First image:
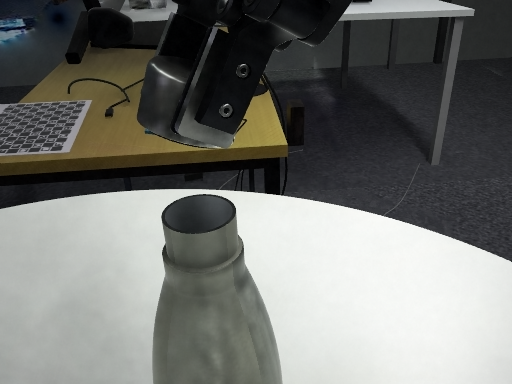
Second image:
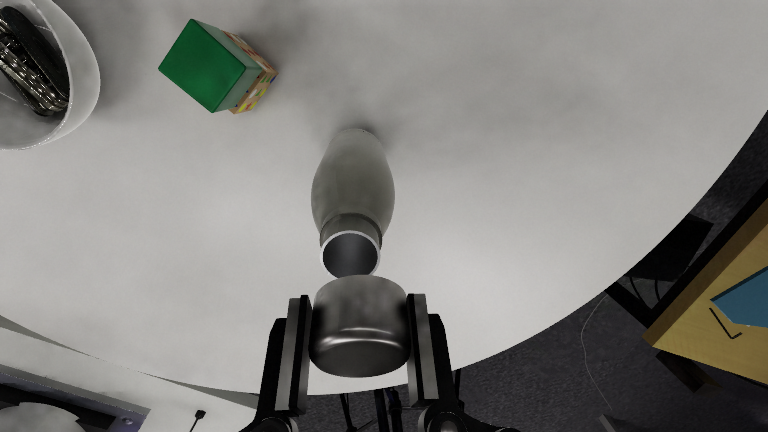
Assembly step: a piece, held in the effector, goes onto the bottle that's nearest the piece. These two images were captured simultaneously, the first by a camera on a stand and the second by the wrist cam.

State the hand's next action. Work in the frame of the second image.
Swing the piece's rear end 20° toward the camera, pivoting on its leading end. Shift the piece 6 mm left. Then guide it straight on.
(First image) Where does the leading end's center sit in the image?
(185,132)
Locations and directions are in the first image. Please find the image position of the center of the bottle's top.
(198,212)
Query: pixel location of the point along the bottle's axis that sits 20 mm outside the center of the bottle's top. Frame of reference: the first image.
(194,171)
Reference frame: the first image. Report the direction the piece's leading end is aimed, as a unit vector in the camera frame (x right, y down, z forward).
[-0.28, 0.90, 0.34]
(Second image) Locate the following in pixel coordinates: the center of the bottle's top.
(350,257)
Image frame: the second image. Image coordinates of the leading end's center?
(361,299)
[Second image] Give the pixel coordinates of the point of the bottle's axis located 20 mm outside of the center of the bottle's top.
(349,279)
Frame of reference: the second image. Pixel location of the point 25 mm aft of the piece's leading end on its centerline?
(361,358)
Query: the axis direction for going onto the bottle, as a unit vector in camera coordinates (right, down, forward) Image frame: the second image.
[-0.07, -0.40, 0.92]
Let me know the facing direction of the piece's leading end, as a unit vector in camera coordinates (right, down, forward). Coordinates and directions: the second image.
[-0.05, -0.69, 0.72]
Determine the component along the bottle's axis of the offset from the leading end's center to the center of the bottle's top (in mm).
35 mm
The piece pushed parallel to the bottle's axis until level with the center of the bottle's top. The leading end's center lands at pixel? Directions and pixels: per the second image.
(361,257)
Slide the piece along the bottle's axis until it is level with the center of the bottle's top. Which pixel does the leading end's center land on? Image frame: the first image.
(193,206)
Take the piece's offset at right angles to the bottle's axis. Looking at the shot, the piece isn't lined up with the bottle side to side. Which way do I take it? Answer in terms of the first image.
Right
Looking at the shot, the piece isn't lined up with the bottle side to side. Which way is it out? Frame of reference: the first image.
Left
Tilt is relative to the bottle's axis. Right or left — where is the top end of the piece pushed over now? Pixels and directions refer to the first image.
It is pushed over to the right.
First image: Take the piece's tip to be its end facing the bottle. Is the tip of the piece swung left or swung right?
It's swung left.
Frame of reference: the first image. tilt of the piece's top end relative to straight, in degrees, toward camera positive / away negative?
-6°
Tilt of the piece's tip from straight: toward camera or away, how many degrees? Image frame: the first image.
Toward, 6°
